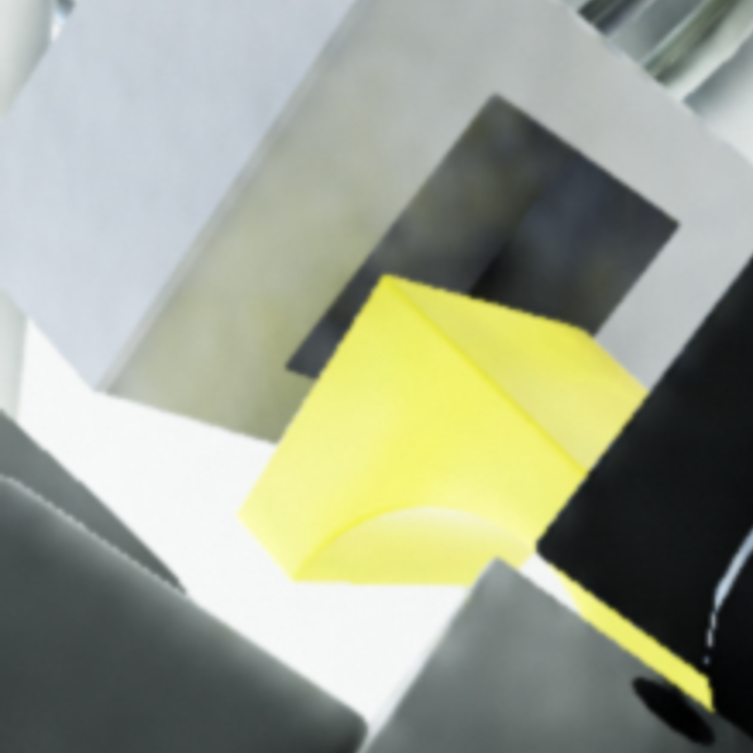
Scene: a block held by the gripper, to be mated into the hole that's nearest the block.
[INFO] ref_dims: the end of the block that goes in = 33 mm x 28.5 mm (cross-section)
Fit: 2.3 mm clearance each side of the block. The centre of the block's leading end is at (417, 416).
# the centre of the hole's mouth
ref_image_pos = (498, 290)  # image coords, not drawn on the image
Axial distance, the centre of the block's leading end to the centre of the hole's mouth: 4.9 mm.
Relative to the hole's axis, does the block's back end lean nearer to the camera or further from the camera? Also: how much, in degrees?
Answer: Further, 1°

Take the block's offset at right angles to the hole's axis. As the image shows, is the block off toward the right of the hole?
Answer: No

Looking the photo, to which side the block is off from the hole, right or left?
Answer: Left

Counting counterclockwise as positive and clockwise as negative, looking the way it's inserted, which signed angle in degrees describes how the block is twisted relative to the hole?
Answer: 7°

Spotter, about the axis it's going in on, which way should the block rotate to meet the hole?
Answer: Clockwise

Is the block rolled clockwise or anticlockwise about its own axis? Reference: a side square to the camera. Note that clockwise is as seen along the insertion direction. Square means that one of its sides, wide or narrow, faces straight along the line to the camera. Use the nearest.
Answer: Anticlockwise
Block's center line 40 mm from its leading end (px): (666, 670)
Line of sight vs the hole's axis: 52°
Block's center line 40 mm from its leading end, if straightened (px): (663, 670)
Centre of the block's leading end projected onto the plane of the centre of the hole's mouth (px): (390, 387)
